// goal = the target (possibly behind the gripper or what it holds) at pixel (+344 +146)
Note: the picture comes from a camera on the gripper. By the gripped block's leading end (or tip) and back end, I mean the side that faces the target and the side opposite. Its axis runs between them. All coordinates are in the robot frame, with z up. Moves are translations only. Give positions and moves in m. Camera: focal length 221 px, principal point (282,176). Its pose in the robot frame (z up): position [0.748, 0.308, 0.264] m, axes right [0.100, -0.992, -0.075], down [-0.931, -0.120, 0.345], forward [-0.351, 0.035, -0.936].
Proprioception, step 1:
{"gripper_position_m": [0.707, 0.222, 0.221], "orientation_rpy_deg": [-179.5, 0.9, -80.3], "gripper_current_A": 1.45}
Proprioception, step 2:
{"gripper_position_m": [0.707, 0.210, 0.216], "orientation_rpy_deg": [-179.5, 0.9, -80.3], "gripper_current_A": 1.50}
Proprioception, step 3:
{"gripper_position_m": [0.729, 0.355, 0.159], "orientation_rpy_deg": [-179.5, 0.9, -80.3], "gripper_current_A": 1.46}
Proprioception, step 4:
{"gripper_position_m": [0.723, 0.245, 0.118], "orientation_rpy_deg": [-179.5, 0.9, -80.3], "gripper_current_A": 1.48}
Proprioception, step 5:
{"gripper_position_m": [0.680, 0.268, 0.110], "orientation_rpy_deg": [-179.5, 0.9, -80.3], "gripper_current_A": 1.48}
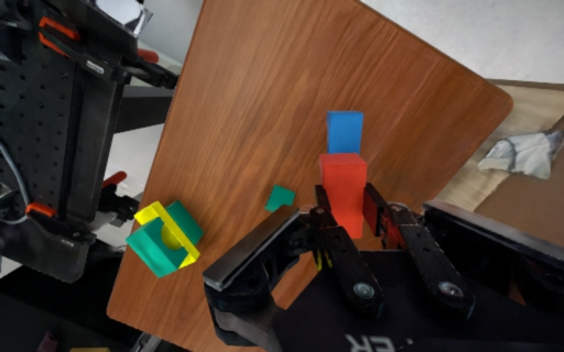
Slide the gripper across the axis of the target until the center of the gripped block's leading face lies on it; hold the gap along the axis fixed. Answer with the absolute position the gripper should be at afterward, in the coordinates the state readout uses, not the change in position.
[0.709, 0.261, 0.110]

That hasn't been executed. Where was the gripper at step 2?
[0.707, 0.210, 0.216]

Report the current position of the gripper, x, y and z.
[0.680, 0.268, 0.110]
